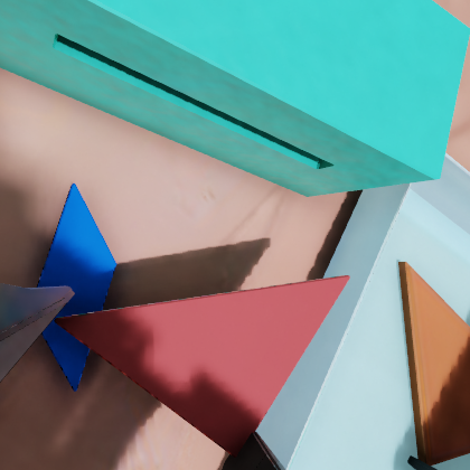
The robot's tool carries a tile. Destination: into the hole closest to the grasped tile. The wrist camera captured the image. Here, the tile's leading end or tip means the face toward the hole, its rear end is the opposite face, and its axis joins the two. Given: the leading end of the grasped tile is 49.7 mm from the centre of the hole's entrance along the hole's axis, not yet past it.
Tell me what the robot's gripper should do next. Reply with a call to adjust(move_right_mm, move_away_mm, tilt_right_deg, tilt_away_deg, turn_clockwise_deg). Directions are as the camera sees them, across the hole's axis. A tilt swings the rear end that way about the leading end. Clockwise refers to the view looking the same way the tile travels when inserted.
adjust(-15.3, -2.9, -23, -1, 11)
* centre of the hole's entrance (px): (208, 112)
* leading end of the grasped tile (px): (212, 294)
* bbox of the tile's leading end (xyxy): [55, 275, 349, 318]
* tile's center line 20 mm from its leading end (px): (223, 368)
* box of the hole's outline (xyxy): [52, 32, 335, 169]
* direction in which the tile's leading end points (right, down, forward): [-0.13, -0.98, 0.12]
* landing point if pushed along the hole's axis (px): (257, 130)
